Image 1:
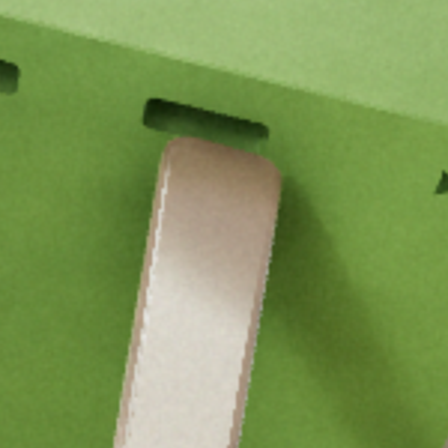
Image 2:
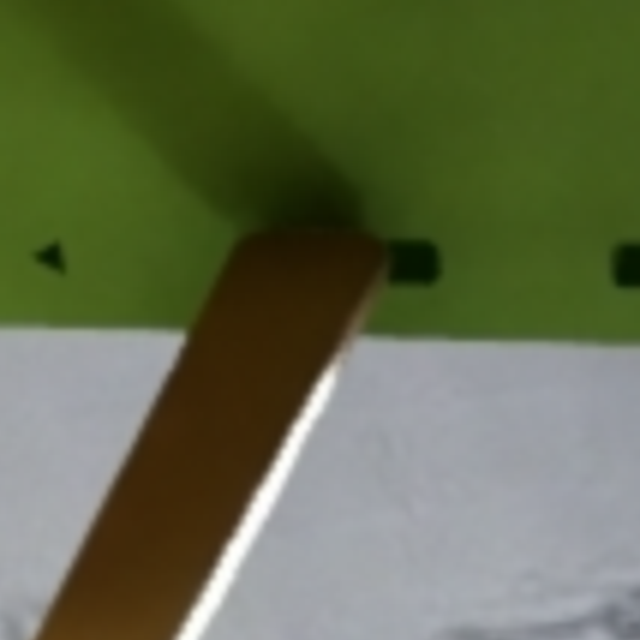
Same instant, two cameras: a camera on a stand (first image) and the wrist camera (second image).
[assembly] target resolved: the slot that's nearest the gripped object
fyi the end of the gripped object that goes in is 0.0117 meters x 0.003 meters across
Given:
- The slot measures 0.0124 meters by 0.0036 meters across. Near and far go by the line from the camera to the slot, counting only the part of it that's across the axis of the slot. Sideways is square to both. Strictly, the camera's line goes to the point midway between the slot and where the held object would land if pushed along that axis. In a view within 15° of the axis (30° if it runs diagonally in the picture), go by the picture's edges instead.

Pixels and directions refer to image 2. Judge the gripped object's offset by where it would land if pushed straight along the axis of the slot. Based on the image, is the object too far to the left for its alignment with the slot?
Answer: Yes
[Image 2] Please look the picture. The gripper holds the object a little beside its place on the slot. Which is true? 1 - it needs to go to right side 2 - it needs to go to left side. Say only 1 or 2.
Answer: 1
